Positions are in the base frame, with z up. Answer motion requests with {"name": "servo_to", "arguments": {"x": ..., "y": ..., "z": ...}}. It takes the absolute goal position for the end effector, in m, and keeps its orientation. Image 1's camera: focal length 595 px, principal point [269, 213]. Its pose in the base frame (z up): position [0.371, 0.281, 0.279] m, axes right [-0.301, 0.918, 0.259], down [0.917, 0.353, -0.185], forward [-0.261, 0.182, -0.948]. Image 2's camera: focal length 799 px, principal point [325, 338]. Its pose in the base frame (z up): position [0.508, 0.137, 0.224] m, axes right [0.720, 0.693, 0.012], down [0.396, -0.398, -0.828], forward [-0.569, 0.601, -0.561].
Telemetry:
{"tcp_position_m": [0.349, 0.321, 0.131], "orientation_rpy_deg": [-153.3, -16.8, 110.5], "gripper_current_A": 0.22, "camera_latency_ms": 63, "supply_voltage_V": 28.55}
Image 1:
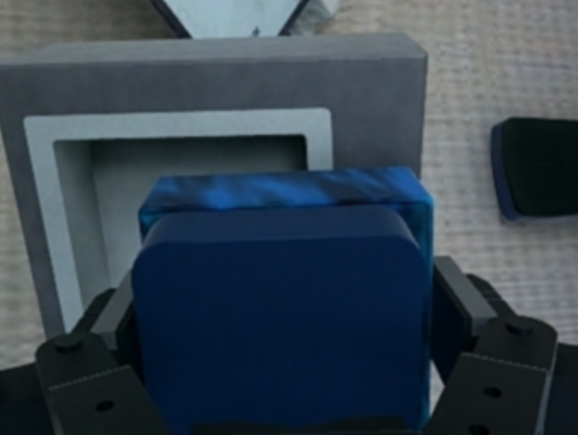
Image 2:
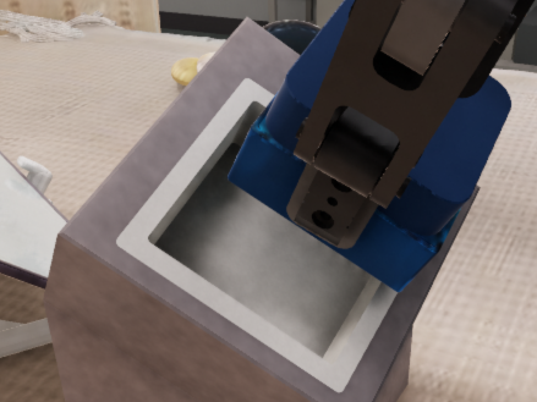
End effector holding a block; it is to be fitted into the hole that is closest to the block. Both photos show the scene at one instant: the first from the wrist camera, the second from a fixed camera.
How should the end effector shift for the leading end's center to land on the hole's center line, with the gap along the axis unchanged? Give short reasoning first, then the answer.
Now at [0.349, 0.321, 0.131]
Move by [0.003, -0.028, -0.006]
x: 0.349 + 0.003 = 0.352
y: 0.321 - 0.028 = 0.293
z: 0.131 - 0.006 = 0.125
Answer: {"name": "servo_to", "arguments": {"x": 0.352, "y": 0.293, "z": 0.125}}
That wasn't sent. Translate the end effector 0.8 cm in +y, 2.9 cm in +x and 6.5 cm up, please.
{"name": "servo_to", "arguments": {"x": 0.378, "y": 0.329, "z": 0.196}}
